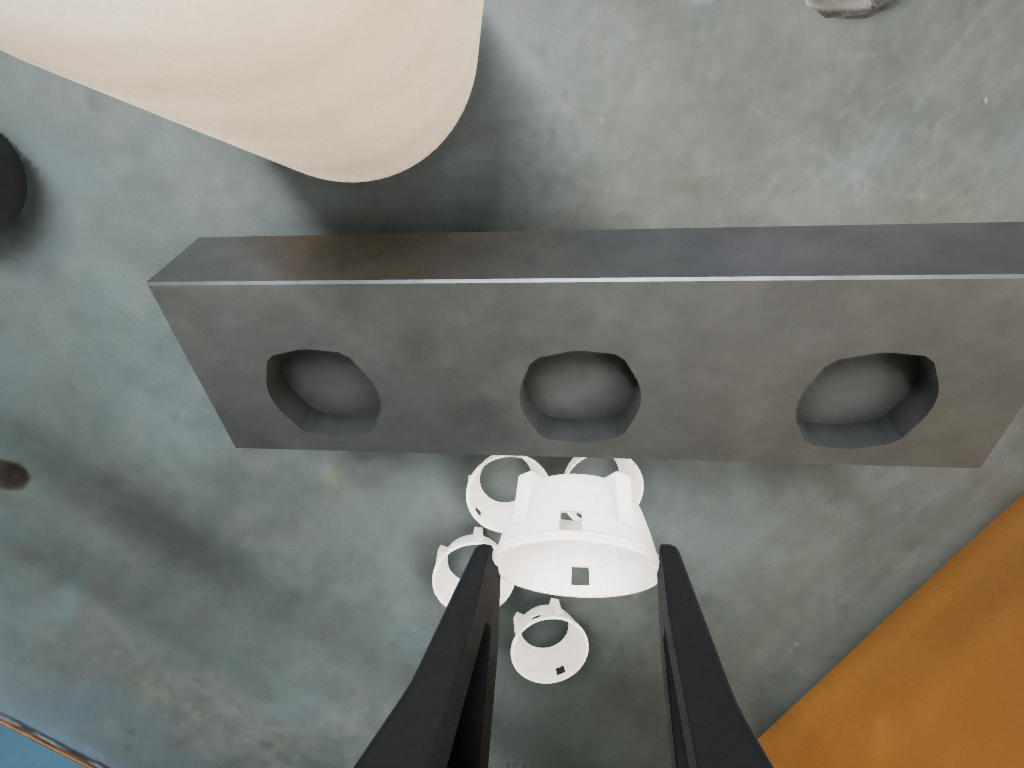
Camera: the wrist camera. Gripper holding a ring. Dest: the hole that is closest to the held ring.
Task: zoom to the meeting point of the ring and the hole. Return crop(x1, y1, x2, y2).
crop(480, 220, 860, 600)
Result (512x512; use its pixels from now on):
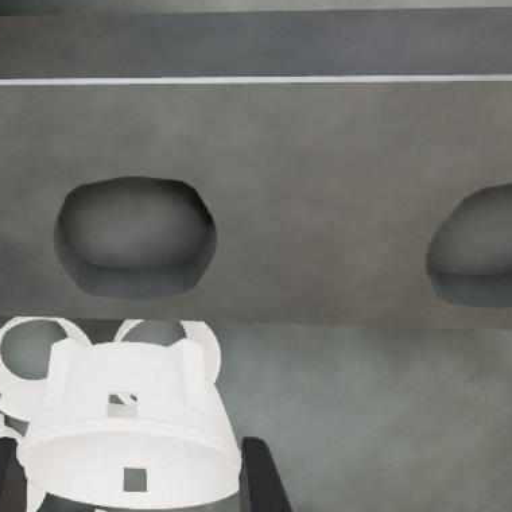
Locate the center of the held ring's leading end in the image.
x=130, y=377
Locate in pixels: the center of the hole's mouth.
x=133, y=242
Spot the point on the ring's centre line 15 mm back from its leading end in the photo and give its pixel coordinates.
x=129, y=459
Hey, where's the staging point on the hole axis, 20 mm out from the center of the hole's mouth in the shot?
x=133, y=309
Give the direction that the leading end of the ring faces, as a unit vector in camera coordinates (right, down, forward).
[0.09, -0.80, 0.59]
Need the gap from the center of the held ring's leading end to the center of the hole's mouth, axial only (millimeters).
37 mm
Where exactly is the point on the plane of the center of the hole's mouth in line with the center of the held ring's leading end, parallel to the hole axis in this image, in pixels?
x=132, y=243
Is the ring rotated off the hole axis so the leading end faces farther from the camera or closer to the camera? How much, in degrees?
closer, 14°
